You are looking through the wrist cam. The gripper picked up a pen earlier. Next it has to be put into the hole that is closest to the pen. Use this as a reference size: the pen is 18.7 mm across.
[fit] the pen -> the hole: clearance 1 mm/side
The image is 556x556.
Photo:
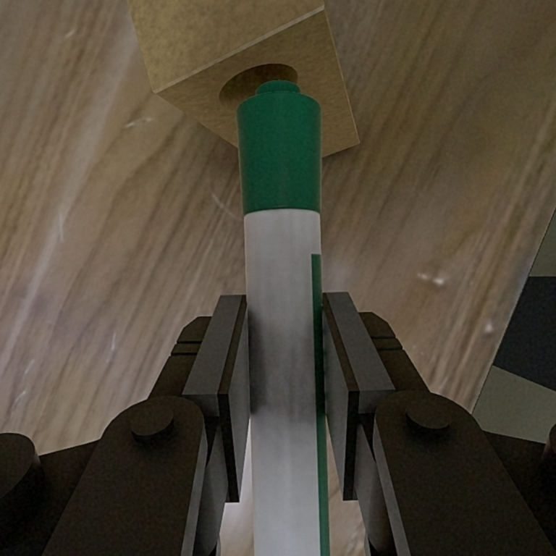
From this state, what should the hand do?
Swing the pen's rear end 14° right, pivoting on its leading end. Shift the pen 4.2 mm left and 12.5 mm to the far side. Then push it straight in.
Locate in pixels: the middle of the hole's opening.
[258, 89]
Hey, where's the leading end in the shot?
[278, 91]
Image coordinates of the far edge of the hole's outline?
[264, 107]
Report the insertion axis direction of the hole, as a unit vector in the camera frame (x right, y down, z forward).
[-0.27, -0.96, 0.00]
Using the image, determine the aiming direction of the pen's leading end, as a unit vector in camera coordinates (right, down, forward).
[-0.03, -1.00, 0.00]
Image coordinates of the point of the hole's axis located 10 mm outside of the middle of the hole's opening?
[269, 127]
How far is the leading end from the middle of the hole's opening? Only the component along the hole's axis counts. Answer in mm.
8.1 mm
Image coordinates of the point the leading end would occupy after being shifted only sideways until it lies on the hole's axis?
[267, 120]
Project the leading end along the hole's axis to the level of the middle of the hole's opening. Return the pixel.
[267, 55]
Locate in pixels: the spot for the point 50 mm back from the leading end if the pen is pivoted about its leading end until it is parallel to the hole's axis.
[340, 311]
